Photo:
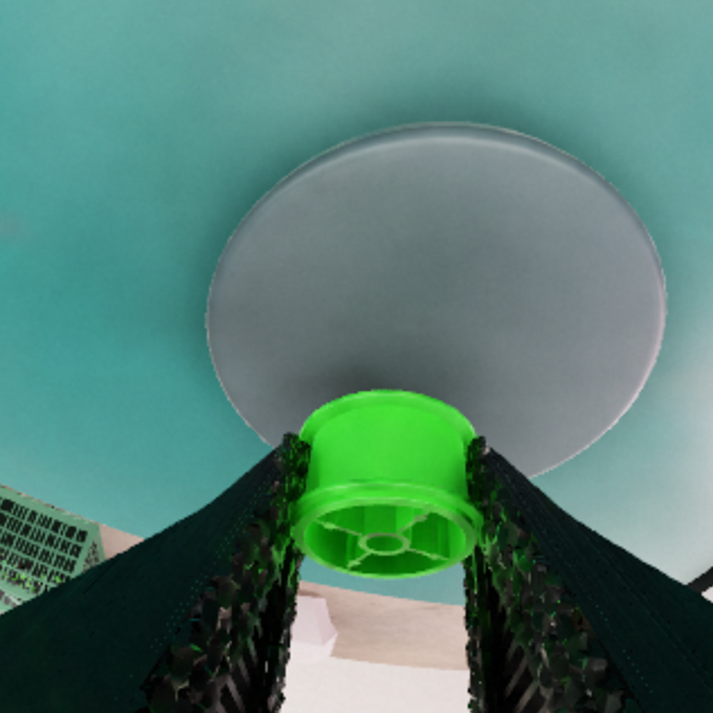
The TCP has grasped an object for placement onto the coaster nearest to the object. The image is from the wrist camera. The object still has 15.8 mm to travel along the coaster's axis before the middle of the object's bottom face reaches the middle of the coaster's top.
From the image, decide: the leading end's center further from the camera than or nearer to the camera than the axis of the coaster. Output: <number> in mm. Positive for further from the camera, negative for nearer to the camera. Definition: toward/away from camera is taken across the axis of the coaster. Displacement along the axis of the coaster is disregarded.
3.2
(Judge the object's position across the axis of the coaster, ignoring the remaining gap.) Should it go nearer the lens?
Yes
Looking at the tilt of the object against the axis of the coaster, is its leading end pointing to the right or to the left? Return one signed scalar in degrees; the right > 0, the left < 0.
0
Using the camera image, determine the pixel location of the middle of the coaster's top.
[442, 374]
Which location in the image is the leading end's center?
[388, 444]
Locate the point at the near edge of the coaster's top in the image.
[441, 201]
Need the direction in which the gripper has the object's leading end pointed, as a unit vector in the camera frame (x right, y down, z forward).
[0.07, -0.62, 0.78]
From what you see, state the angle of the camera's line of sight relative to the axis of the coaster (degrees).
44
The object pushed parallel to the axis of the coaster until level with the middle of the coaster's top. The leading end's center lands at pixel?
[389, 387]
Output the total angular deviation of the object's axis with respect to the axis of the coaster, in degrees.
1
